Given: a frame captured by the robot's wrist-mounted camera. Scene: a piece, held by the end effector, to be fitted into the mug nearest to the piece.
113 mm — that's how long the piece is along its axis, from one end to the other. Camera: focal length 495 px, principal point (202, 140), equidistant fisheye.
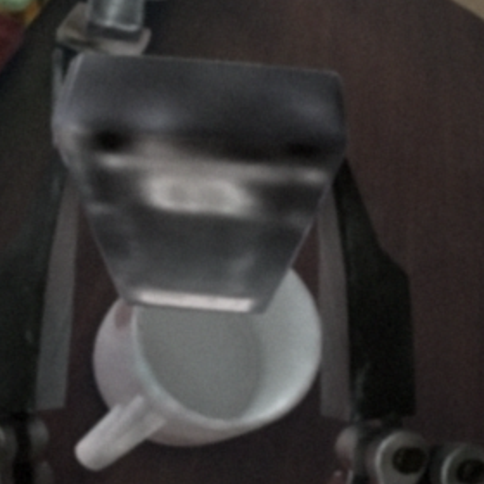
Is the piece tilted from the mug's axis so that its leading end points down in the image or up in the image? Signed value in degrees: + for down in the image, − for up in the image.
0.5

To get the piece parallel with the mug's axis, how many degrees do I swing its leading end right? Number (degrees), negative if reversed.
-15.7

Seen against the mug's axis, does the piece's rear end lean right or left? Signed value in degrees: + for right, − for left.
-15.7

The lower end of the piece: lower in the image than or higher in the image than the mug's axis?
higher

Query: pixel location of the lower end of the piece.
(196, 290)

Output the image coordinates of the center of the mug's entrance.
(233, 329)

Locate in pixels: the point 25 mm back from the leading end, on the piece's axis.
(197, 268)

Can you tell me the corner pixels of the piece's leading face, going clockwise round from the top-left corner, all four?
(130, 262), (266, 274), (265, 318), (124, 305)

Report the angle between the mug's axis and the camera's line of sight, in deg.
24.0 degrees

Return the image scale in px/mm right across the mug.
2.3

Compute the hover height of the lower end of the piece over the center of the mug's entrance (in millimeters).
15.4 mm
